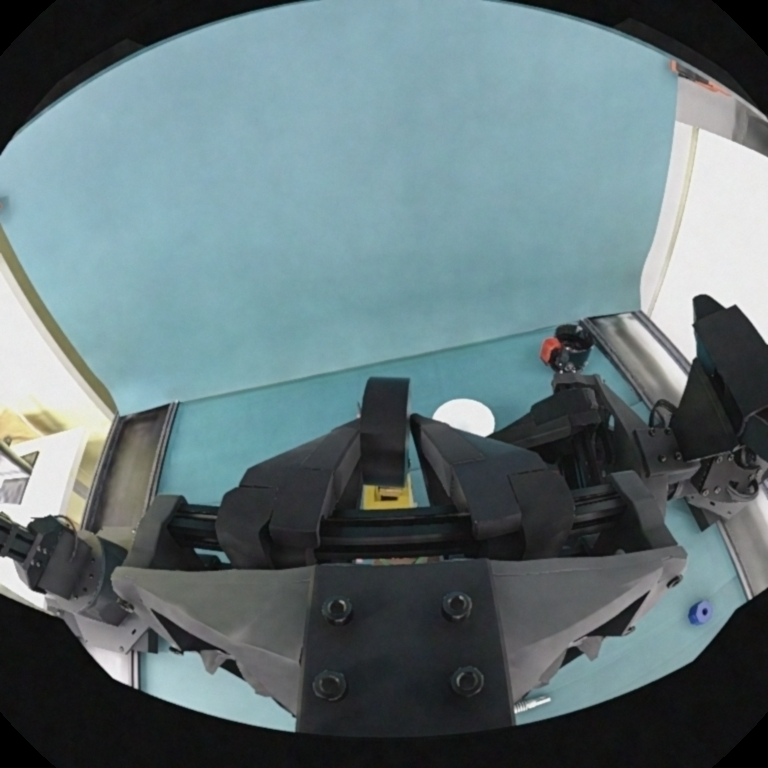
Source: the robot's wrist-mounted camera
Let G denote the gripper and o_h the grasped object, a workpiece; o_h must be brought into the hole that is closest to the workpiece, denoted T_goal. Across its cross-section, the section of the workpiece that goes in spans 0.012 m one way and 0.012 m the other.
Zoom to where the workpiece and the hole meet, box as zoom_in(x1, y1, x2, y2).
zoom_in(350, 430, 450, 530)
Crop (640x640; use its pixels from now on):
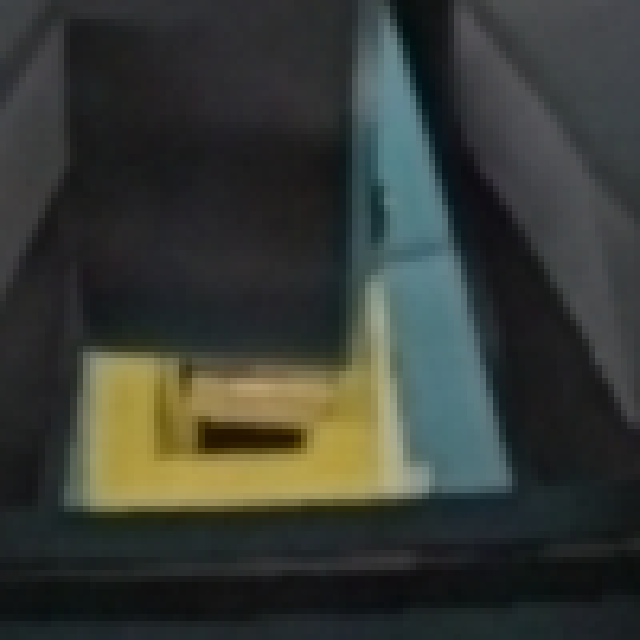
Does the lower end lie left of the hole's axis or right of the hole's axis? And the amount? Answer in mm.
3.4 mm right
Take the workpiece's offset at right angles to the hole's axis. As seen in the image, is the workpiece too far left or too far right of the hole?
Too far right
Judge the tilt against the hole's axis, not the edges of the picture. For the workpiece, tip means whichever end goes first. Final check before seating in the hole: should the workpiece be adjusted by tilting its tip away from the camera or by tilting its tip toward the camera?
It should be adjusted by tilting its tip 3° away from the camera.
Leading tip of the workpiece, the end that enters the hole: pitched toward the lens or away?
Toward the lens
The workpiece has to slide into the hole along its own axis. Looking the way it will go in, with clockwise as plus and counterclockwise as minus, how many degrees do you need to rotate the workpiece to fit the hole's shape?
-5°
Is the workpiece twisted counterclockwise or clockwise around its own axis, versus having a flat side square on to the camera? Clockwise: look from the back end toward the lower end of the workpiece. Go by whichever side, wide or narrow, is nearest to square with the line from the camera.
clockwise
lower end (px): [270, 375]
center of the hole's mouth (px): [234, 387]
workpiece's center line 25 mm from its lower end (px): [260, 217]
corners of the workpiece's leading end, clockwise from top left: [215, 319], [337, 327], [327, 433], [201, 424]
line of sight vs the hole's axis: 26°
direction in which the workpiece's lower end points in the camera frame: [0.05, 0.74, 0.67]
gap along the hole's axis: 5.3 mm
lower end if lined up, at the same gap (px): [227, 362]
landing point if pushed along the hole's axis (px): [276, 400]
